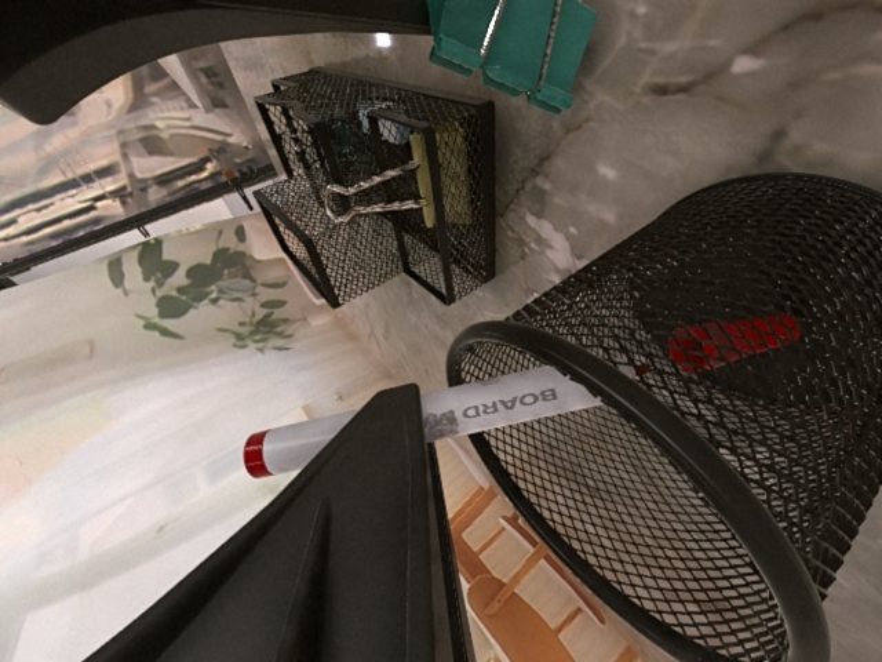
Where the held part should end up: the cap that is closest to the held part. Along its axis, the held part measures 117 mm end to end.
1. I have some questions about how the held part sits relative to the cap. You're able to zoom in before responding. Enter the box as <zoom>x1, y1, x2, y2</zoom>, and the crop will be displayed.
<zoom>530, 220, 770, 460</zoom>
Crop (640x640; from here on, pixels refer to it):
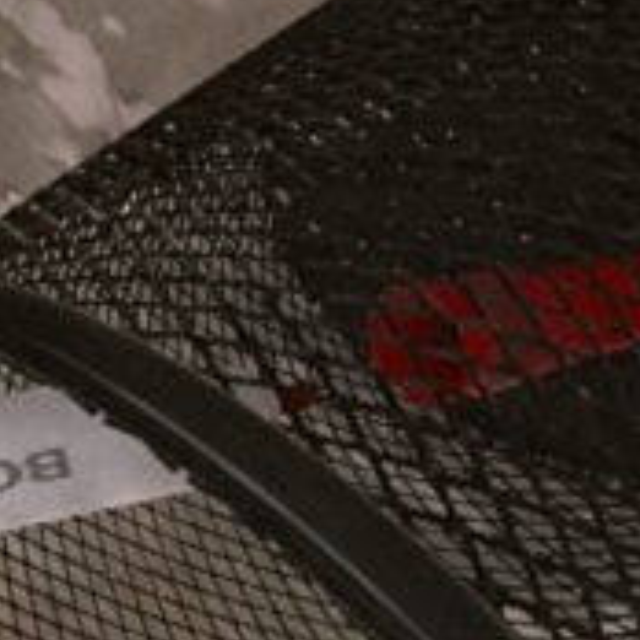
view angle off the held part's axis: 63.5°
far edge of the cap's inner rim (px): (376, 354)
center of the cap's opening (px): (415, 345)
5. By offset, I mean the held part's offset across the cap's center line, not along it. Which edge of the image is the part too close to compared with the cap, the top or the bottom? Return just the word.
bottom
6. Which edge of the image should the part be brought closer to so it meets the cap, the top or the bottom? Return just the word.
top
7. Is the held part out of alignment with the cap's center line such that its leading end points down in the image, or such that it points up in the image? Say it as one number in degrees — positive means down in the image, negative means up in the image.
-0.5
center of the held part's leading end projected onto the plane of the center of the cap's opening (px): (454, 363)
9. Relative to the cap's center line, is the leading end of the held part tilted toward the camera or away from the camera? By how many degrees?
8.0° toward
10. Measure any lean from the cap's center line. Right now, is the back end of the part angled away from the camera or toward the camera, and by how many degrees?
Away from the camera, 8.0 degrees
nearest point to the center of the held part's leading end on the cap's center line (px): (287, 372)
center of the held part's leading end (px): (320, 391)
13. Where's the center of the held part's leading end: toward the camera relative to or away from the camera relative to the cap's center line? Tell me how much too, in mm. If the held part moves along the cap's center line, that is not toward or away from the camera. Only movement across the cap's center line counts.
4.4 mm toward
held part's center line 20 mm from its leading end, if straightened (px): (144, 429)
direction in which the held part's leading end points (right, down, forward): [0.97, -0.23, -0.03]
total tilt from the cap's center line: 8.0°
